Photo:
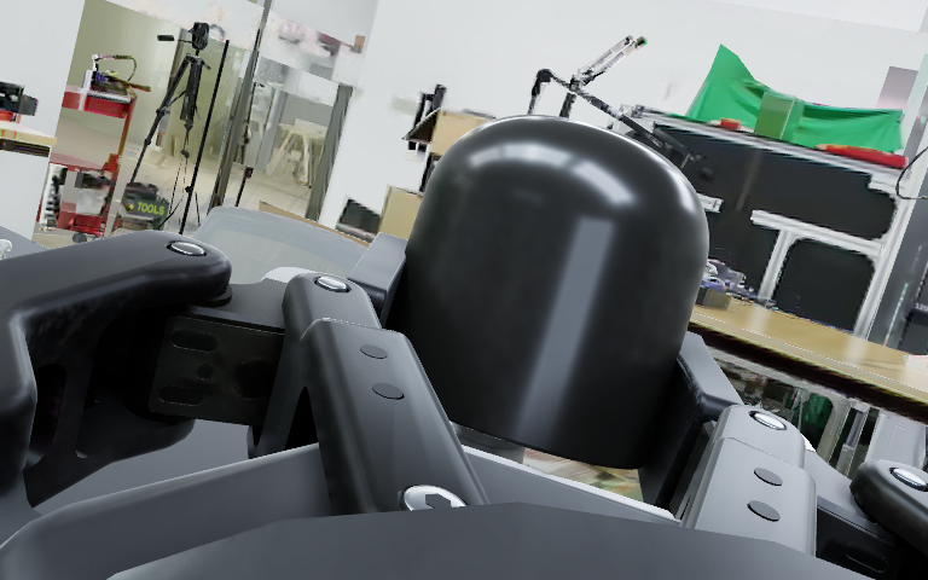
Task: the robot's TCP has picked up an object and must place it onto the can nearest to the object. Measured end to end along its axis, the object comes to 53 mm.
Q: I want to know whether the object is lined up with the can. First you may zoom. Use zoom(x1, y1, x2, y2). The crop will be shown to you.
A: zoom(220, 20, 770, 570)
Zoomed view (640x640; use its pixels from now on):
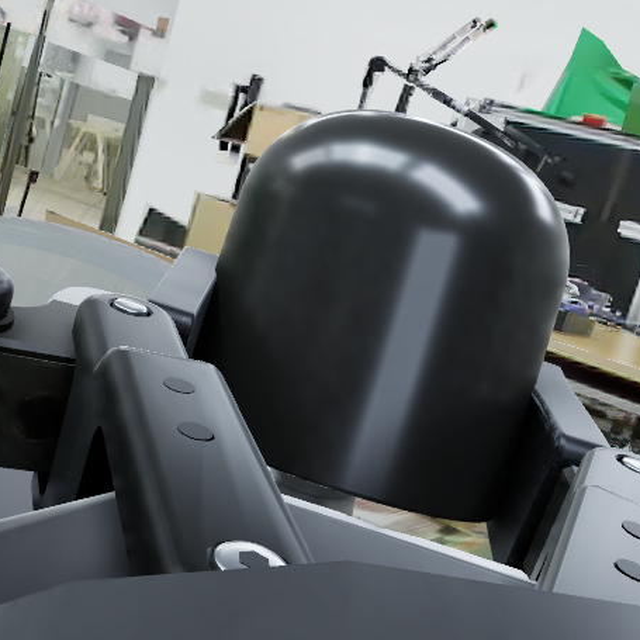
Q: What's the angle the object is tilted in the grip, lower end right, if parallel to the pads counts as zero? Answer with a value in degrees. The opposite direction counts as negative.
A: 0
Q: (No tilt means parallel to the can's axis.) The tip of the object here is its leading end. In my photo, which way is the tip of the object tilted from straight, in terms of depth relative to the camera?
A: Toward the camera
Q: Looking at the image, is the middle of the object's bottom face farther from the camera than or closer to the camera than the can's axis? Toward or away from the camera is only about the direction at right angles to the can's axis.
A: closer
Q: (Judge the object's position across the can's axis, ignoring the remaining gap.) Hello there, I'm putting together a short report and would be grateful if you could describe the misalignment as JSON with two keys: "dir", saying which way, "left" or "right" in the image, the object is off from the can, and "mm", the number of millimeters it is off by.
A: {"dir": "right", "mm": 2.6}
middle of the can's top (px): [306, 479]
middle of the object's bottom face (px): [329, 459]
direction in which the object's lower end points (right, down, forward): [-0.30, 0.95, 0.01]
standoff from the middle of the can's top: 0.0050 m
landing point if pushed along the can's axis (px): [320, 489]
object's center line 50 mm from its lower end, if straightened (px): [424, 147]
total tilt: 8°
